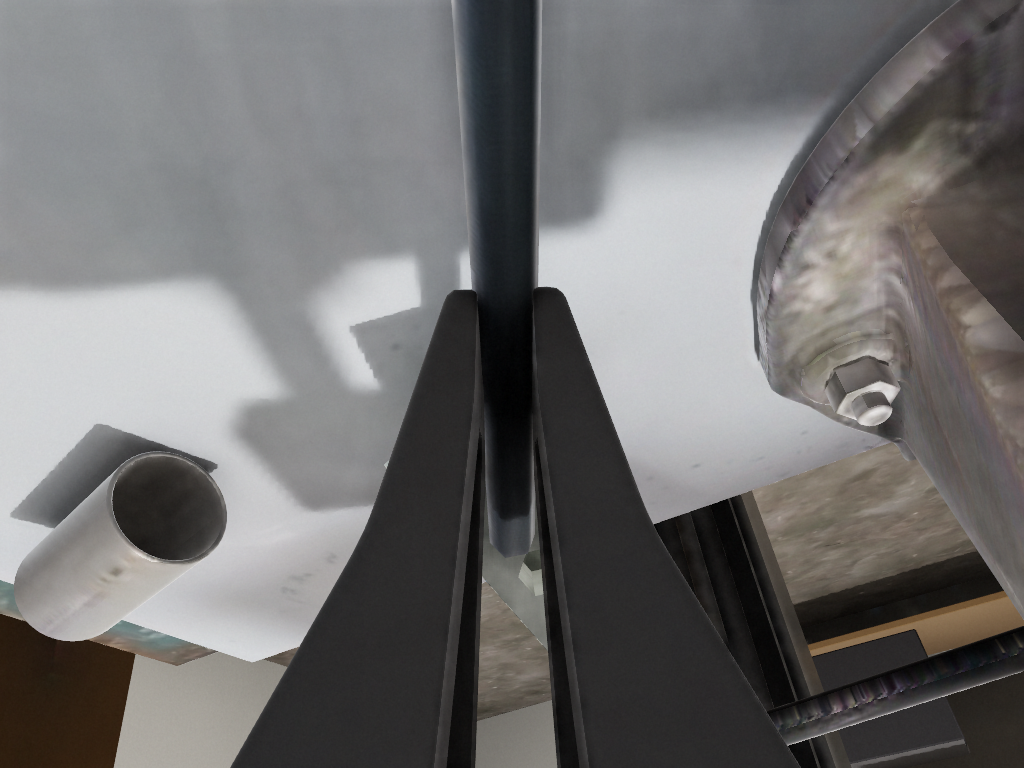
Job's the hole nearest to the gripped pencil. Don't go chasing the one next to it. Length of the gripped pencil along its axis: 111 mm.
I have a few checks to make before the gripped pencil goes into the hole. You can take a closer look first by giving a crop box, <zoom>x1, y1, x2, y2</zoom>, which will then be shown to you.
<zoom>340, 360, 610, 630</zoom>
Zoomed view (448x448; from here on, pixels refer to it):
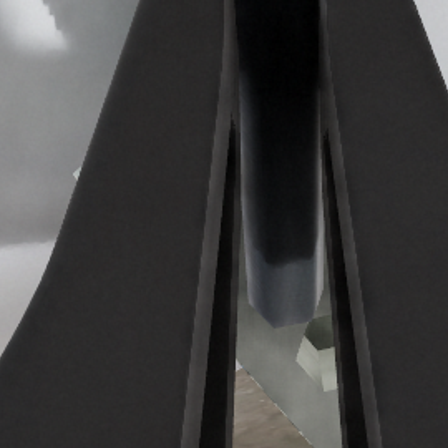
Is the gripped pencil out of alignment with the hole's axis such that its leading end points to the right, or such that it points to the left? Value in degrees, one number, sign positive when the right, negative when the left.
1
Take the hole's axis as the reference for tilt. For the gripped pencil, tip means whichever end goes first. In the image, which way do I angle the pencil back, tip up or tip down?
Tip up
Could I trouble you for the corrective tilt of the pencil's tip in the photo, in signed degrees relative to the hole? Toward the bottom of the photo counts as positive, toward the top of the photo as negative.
-37°
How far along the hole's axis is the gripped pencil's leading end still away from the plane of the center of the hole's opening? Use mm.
Hard to tell from nearly end-on: roughly 0 to 9 mm. A side view would help.
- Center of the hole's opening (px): x=337, y=350
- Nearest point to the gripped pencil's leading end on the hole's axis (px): x=339, y=360
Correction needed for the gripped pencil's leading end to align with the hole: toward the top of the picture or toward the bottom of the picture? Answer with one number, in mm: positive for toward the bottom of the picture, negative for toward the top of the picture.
6.2
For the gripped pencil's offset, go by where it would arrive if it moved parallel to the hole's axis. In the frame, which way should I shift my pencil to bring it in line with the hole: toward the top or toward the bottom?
bottom
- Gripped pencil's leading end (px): x=286, y=297
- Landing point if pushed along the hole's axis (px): x=286, y=290
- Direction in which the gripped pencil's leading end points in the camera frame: [0.02, 0.67, 0.74]
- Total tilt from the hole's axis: 37°
